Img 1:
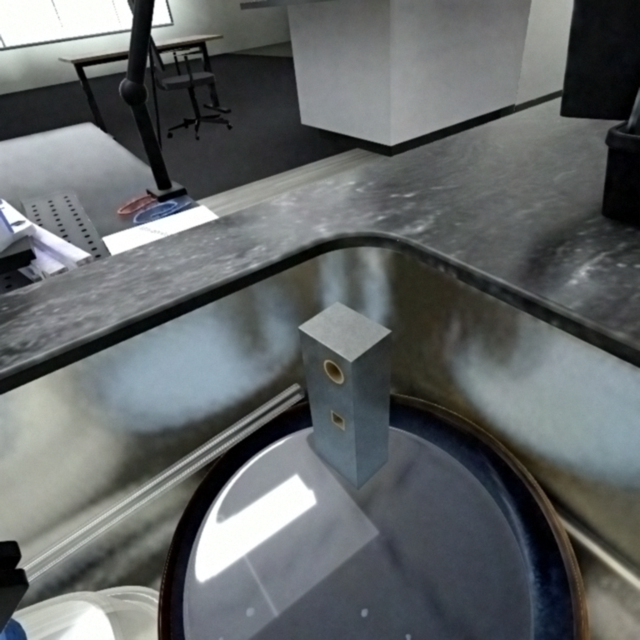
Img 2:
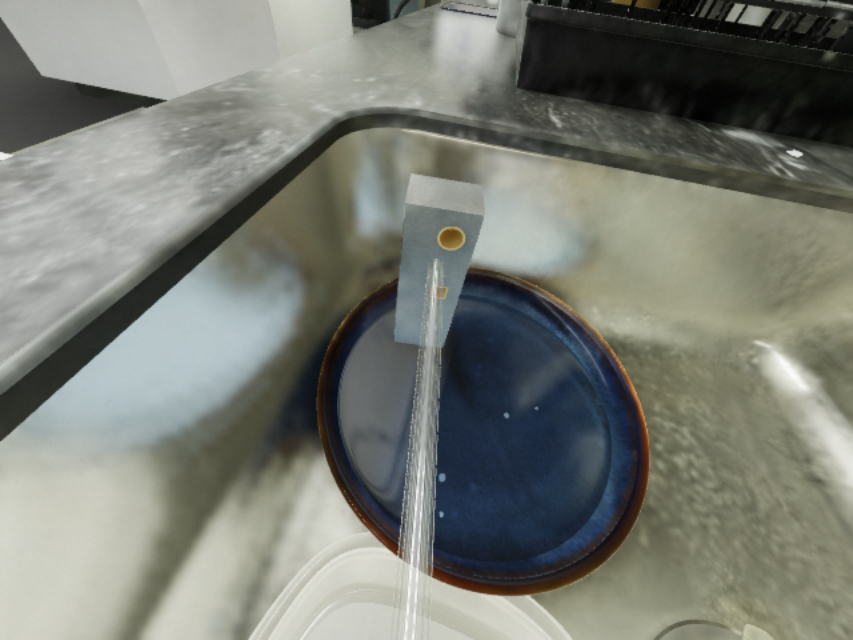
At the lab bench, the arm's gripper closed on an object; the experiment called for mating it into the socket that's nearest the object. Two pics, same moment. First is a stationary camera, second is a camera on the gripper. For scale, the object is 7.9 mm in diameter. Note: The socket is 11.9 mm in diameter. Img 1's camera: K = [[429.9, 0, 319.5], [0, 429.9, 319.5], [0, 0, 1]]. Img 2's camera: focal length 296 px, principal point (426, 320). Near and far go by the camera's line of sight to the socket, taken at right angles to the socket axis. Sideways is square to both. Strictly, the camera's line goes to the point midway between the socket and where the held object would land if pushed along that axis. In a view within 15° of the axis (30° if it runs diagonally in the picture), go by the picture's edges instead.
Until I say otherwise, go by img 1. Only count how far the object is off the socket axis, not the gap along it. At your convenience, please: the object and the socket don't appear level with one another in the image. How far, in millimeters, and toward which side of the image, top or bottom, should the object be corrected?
Toward the bottom, 2.9 mm
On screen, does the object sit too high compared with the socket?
Yes
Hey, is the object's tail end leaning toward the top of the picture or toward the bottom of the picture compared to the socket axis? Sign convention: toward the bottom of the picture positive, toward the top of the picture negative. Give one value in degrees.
-2
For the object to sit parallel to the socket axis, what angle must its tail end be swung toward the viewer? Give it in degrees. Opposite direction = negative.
-3
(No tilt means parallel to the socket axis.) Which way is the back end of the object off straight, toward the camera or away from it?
Toward the camera, by 3°.
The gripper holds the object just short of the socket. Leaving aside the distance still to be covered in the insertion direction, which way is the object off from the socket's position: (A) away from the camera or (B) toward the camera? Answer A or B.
A
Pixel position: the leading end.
(299, 390)
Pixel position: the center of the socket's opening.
(333, 371)
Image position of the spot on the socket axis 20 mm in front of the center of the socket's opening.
(304, 394)
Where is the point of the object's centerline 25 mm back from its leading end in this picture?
(259, 417)
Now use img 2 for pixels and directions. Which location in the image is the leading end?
(436, 265)
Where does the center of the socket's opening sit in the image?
(451, 238)
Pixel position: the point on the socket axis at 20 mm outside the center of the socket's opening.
(450, 264)
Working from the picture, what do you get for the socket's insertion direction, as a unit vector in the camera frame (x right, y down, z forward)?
[0.07, -0.77, 0.64]
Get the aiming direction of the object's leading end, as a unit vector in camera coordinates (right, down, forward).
[0.07, -0.73, 0.68]
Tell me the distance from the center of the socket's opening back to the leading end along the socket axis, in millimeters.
18.0
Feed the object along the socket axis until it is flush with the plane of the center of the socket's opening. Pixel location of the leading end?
(437, 242)
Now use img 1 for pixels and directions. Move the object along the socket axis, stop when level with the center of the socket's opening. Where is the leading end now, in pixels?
(325, 370)
